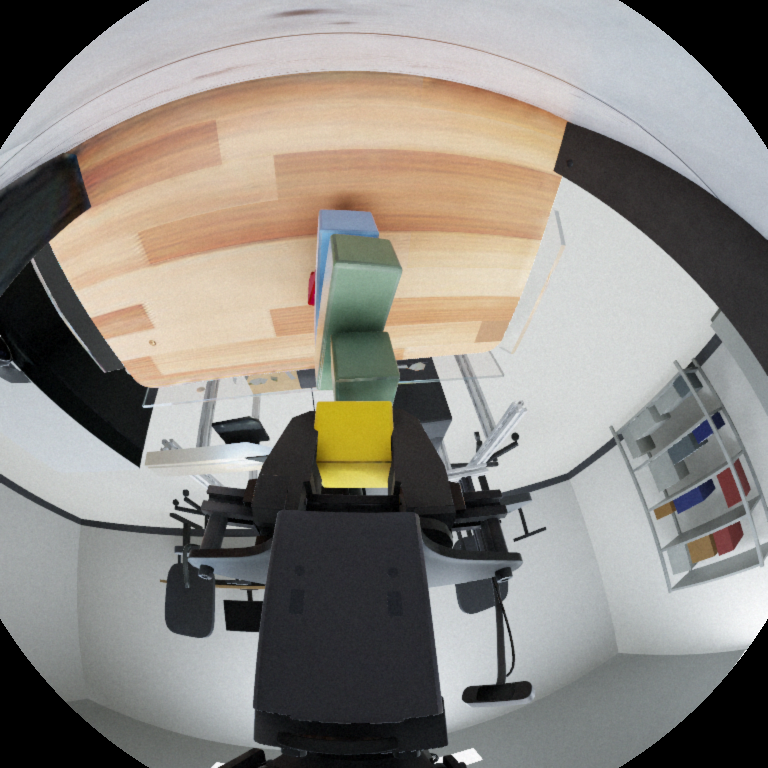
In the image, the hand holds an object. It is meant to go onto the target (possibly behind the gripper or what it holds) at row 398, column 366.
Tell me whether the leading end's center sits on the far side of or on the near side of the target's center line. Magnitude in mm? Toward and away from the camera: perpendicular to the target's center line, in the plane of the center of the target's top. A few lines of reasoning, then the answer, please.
Leading end at (355, 419), target at (366, 398)
Gap along the axis ≈ 12.4 mm
Pushed straight on, it lands at (352, 395)
Its miss has a component of 4.5 px to the near side
Scale that way ≈ 1.23 px/mm
Offset = 4.5 / 1.23 = 3.7 mm
=> Near side, 3.7 mm

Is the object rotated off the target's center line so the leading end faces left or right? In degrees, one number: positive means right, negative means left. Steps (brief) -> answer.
Leading end at (355, 419)
20 mm back along its center line: (354, 462)
If it were straight, that would be at (361, 462)
The difference has a component of 6.9 px left
At about 2.51 px/mm, that's 6.9 / 2.51 = 2.7 mm
Its back end leans asin(2.7 / 20) = 8° that way, so its leading end points right
=> 8

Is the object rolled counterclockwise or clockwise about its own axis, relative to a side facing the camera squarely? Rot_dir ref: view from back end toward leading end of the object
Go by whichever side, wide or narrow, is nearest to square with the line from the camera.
Counterclockwise

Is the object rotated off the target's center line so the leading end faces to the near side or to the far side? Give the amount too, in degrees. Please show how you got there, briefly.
If it were straight, the object would be seen about 60° from end-on
It's seen about 59° from end-on
Its back end leans 60 - 59 = 1° to the near side, so its leading end points to the far side
=> Far side, 1°

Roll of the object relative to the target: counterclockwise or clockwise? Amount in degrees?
Counterclockwise, 5°

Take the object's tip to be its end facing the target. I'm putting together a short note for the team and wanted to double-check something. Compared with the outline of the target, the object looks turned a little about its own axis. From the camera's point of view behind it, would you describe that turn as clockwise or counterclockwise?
Counterclockwise
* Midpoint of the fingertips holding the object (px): (355, 429)
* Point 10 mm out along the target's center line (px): (369, 416)
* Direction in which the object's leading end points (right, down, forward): [-0.03, -0.79, 0.61]
